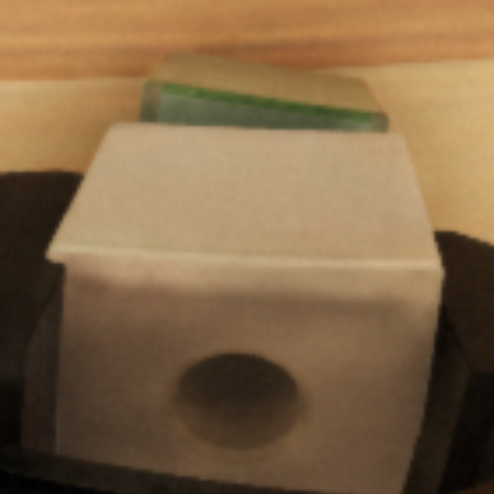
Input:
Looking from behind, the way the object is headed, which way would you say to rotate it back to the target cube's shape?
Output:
Clockwise.

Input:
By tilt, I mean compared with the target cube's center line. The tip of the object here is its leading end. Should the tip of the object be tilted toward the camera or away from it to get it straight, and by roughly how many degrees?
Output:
Away from the camera, 9.2°

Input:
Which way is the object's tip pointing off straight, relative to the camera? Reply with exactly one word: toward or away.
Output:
toward

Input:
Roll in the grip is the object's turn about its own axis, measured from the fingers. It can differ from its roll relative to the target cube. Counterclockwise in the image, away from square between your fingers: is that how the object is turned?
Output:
Yes
